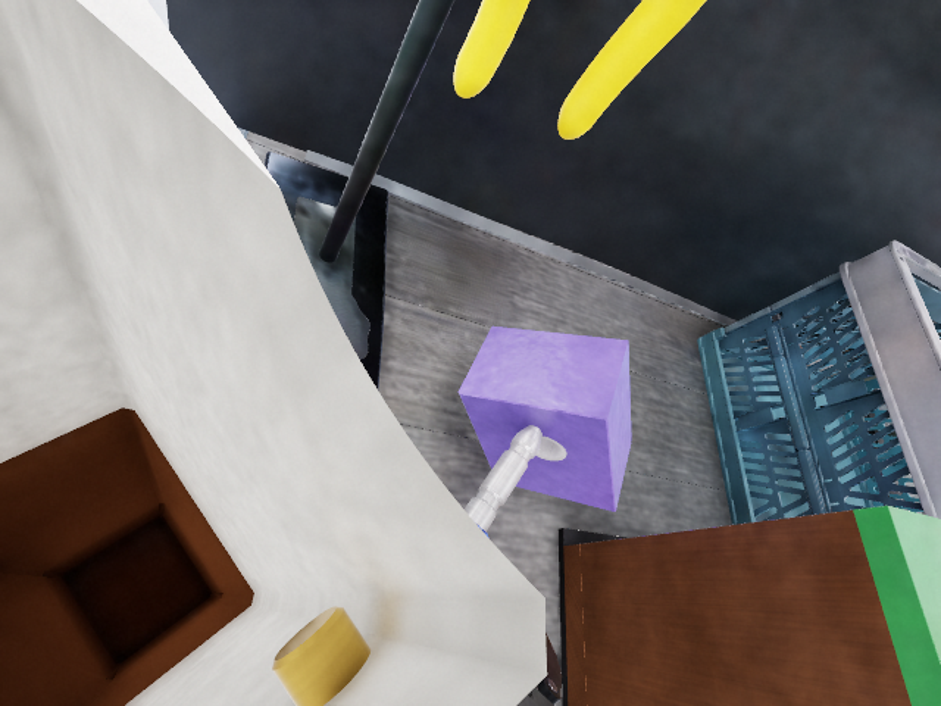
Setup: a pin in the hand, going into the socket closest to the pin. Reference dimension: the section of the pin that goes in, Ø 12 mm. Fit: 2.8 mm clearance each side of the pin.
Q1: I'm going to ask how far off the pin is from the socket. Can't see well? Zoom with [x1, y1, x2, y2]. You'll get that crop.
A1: [460, 350, 640, 530]
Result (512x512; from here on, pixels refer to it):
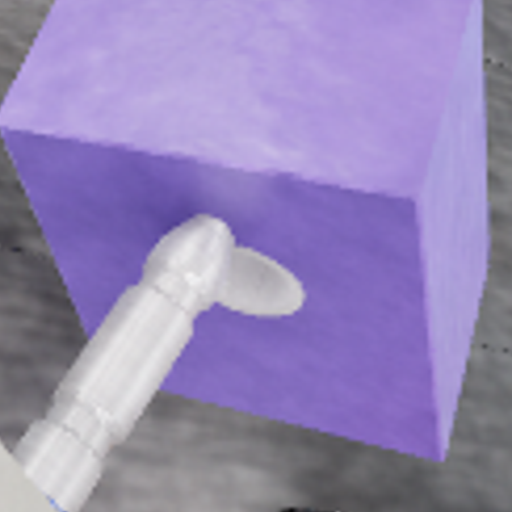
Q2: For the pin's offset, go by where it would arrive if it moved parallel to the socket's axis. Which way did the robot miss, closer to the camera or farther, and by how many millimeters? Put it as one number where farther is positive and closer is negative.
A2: -17 mm
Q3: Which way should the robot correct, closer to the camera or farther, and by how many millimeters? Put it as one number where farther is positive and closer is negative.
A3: +17 mm
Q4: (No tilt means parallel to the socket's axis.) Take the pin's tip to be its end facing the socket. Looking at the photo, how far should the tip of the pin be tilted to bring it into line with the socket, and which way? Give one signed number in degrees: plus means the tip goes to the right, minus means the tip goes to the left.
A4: -12°
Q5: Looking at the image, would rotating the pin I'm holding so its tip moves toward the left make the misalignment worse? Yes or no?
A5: No
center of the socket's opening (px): [240, 280]
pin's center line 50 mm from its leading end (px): [42, 484]
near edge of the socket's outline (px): [249, 256]
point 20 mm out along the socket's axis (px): [204, 384]
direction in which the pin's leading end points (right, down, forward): [0.55, -0.63, 0.54]
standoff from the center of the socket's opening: 2 mm
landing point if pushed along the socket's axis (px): [218, 217]
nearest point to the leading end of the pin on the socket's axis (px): [236, 291]
